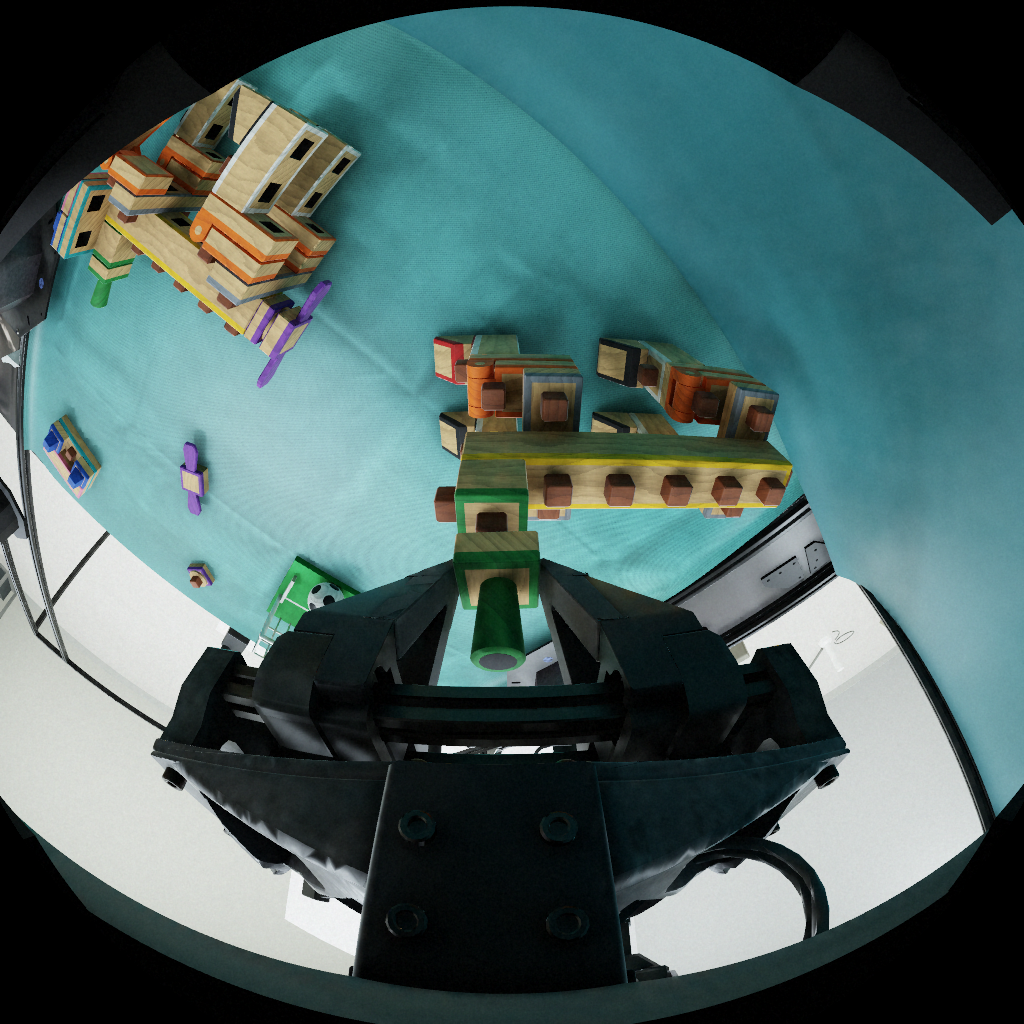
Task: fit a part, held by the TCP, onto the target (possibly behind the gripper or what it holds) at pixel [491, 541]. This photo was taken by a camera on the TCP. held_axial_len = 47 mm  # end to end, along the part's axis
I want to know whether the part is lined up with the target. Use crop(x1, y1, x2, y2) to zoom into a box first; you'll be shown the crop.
crop(400, 500, 590, 690)
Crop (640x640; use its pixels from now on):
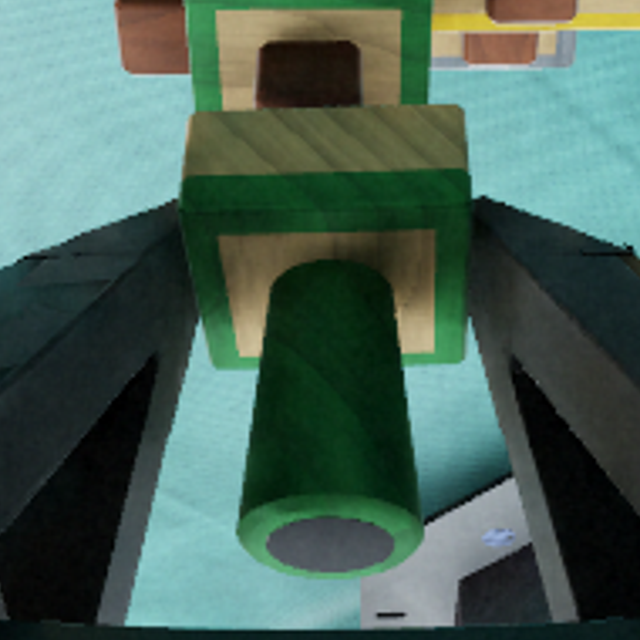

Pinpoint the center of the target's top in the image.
(308, 138)

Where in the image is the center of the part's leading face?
(332, 191)

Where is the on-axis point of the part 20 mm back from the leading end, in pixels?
(331, 327)

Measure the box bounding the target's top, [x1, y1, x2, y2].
[254, 97, 359, 176]

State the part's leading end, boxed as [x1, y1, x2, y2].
[186, 96, 464, 273]

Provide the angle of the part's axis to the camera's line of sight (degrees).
49

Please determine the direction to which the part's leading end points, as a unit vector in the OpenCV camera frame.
[-0.02, -0.68, 0.73]

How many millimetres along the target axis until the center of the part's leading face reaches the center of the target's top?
7.6 mm

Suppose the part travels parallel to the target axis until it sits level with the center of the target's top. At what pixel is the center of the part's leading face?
(332, 150)

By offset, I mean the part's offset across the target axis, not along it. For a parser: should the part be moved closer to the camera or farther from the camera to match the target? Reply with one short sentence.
It should be moved closer to the camera.

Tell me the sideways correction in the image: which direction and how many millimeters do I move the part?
Left, 3.0 mm

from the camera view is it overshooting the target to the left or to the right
to the right

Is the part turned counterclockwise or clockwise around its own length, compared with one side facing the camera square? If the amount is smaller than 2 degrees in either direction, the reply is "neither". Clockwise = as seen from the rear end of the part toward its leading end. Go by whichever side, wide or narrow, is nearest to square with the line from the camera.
Counterclockwise

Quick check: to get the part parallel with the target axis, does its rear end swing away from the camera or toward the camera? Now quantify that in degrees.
7 degrees toward
